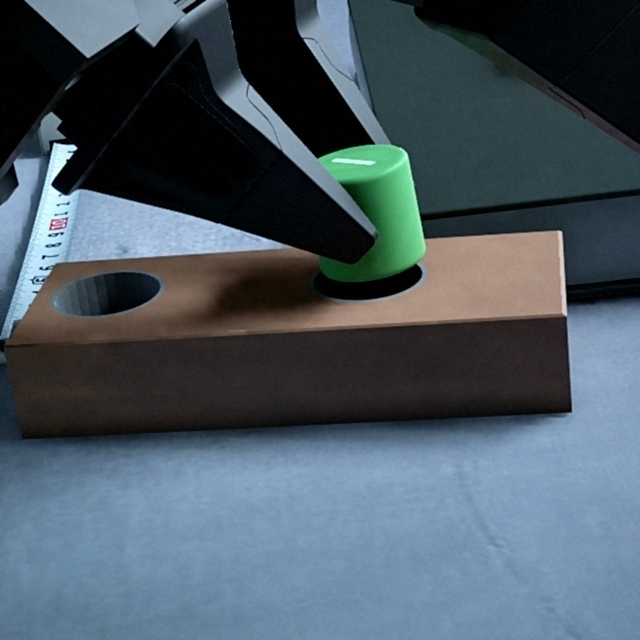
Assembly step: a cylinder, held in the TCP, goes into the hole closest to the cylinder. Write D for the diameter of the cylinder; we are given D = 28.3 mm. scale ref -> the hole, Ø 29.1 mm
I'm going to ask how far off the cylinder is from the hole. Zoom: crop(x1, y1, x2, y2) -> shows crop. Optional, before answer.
crop(270, 150, 470, 350)
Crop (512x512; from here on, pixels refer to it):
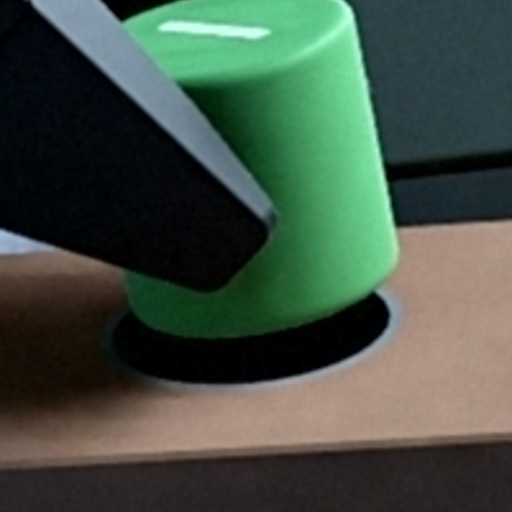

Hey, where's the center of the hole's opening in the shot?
(250, 326)

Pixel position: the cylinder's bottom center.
(265, 286)

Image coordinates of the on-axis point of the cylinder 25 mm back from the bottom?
(219, 61)

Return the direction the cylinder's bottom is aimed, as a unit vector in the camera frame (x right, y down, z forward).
[0.20, 0.90, 0.38]

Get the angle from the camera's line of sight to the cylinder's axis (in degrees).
69 degrees

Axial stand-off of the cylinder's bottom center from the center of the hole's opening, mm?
3.3 mm

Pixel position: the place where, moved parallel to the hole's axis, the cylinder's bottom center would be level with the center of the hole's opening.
(268, 316)

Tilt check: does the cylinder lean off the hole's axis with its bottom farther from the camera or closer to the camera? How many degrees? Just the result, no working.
Closer, 2 degrees

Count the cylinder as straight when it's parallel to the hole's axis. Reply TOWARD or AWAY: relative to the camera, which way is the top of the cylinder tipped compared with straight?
AWAY

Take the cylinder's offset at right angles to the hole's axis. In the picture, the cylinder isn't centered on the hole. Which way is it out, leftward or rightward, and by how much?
Rightward, 2.0 mm

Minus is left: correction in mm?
-2.0 mm

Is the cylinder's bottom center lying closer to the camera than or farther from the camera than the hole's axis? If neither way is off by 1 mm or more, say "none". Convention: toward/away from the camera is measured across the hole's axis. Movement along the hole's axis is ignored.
Farther

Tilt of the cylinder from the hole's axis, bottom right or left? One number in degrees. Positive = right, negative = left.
5

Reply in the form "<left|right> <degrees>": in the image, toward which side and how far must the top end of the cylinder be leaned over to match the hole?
right 5
